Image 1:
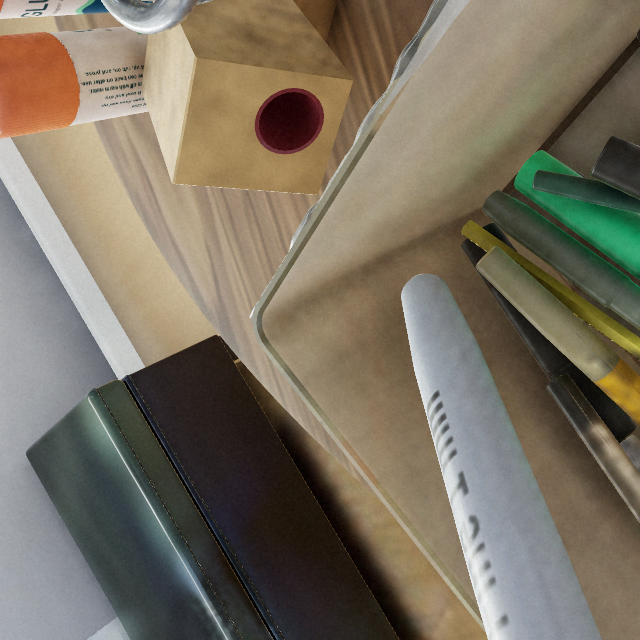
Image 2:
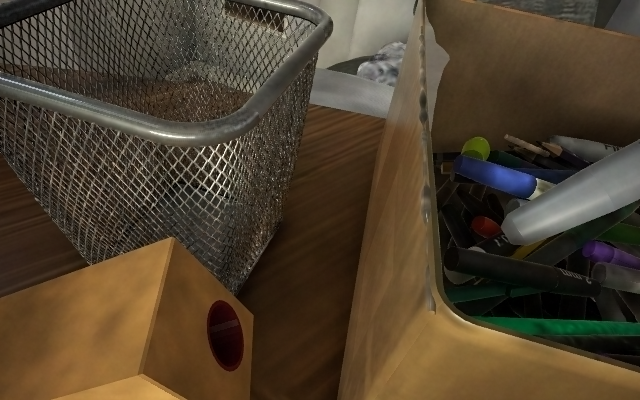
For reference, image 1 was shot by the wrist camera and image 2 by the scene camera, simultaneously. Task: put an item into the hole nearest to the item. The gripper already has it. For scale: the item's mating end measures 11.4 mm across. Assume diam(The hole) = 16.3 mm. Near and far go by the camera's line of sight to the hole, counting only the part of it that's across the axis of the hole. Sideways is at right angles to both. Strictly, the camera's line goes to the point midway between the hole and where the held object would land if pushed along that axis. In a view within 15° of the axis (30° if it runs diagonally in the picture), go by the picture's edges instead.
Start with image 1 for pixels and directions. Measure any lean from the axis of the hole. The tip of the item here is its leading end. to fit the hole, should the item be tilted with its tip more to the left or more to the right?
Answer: left
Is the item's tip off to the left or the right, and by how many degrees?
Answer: The right, 8°
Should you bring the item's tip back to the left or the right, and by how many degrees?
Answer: The left, 8°
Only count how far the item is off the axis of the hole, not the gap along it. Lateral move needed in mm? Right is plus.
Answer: -6 mm
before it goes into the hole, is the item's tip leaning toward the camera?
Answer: no
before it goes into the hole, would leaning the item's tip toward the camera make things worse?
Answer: no
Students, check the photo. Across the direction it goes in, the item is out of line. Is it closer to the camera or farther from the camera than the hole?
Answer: Closer
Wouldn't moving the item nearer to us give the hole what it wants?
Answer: No
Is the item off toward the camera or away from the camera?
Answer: toward the camera
